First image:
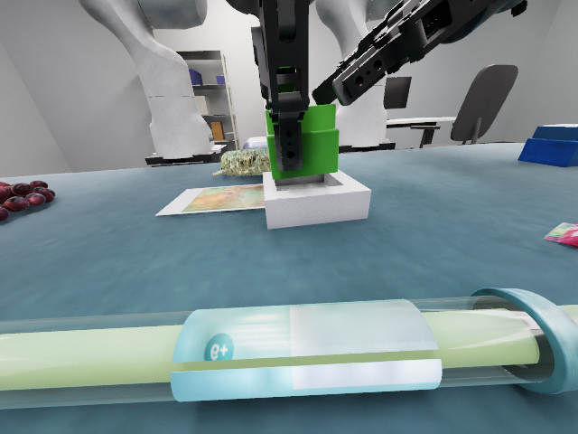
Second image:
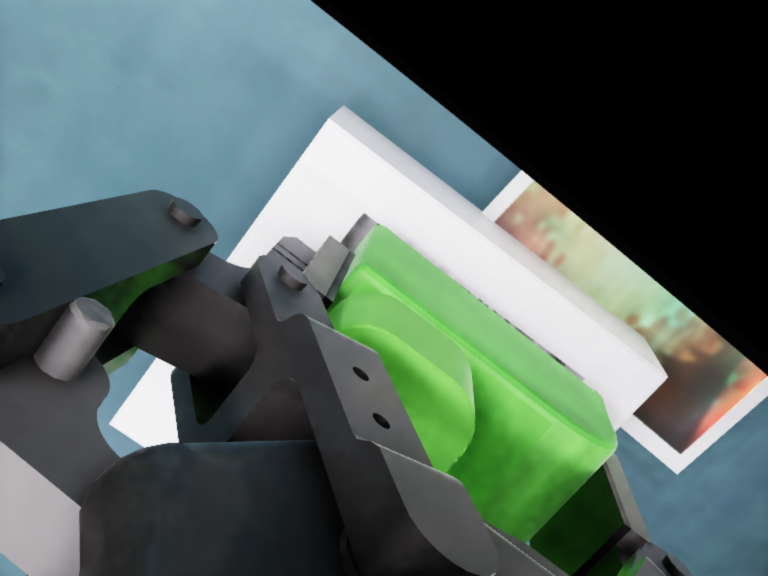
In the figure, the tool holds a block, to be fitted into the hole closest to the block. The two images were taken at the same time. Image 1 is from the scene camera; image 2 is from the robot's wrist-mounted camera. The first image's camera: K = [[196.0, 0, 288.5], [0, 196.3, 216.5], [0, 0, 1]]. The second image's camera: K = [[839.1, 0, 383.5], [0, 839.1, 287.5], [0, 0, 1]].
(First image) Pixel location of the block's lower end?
(300,167)
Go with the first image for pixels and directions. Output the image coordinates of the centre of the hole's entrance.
(304,179)
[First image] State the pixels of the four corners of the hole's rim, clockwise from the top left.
(272,174), (324,169), (344,185), (276,191)
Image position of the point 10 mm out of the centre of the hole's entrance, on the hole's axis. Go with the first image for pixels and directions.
(304,169)
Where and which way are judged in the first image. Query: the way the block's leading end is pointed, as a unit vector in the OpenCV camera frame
[0.08, 0.87, 0.48]
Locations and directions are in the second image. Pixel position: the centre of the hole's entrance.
(391,398)
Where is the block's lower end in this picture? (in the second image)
(403,411)
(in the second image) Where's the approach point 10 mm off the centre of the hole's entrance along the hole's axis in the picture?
(389,417)
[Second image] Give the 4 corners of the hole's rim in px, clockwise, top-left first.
(363,212), (586,379), (416,560), (207,416)
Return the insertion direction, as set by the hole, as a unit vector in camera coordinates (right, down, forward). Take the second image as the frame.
[0.07, -0.31, 0.95]
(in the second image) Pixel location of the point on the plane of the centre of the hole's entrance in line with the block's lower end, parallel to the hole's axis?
(405,388)
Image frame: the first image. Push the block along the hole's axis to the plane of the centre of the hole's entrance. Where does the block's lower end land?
(300,179)
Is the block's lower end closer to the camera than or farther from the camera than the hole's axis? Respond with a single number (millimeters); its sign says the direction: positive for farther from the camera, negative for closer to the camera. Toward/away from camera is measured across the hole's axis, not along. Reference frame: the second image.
-3.0
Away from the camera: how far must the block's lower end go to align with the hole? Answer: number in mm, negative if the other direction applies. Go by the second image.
3.0
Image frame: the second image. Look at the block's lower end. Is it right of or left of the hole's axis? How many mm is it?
3.0 mm right
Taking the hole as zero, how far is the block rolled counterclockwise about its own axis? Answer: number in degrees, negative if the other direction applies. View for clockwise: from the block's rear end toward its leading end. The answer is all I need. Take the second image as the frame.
-1
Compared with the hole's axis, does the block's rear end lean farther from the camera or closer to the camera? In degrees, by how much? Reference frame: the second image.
3° closer
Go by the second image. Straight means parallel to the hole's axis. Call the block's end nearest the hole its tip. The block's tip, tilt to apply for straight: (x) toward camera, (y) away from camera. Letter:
x
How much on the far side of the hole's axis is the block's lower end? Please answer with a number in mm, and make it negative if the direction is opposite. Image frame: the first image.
0.3
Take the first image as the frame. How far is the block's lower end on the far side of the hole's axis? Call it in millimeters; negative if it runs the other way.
0.3
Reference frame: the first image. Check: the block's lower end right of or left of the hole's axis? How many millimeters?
4.2 mm left
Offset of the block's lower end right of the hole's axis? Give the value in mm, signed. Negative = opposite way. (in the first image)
-4.2
